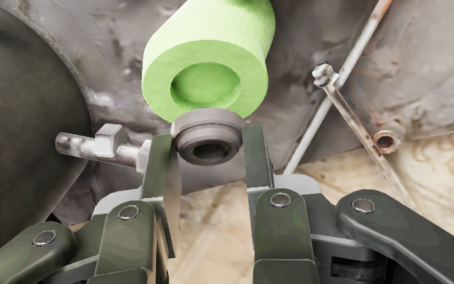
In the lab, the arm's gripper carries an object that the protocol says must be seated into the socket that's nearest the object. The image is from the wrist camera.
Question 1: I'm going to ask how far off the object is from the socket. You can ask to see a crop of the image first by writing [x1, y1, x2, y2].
[130, 40, 270, 180]
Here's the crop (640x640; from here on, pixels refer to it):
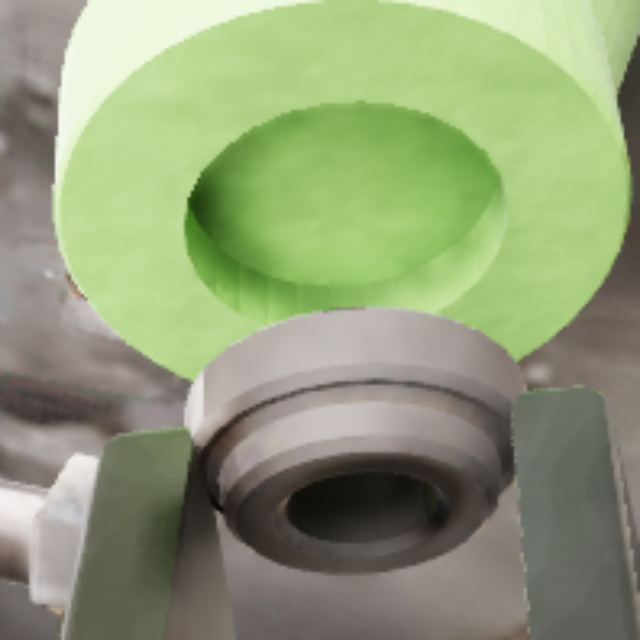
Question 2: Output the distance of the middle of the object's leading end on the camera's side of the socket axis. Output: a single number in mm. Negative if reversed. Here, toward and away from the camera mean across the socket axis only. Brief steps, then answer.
Leading end at [356, 398], socket at [346, 227]
Gap along the axis ≈ 17.4 mm
Pushed straight in, it lands at [345, 232]
Its miss has a component of 4.4 px away from the camera
Scale that way ≈ 8.97 px/mm
Offset = 4.4 / 8.97 = 0.5 mm
Answer: -0.5
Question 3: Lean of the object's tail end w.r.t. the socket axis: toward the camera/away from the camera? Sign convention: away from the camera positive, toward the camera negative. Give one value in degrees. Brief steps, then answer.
If it were straight, the object would be seen about 50° from end-on
It's seen about 58° from end-on
Its tail end leans 58 - 50 = 8° away from the camera, so its leading end points toward the camera
Answer: 8
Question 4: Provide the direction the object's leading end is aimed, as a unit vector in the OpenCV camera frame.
[-0.07, -0.86, 0.50]
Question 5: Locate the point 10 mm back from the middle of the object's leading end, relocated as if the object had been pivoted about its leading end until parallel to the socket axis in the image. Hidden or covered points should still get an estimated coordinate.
[363, 506]
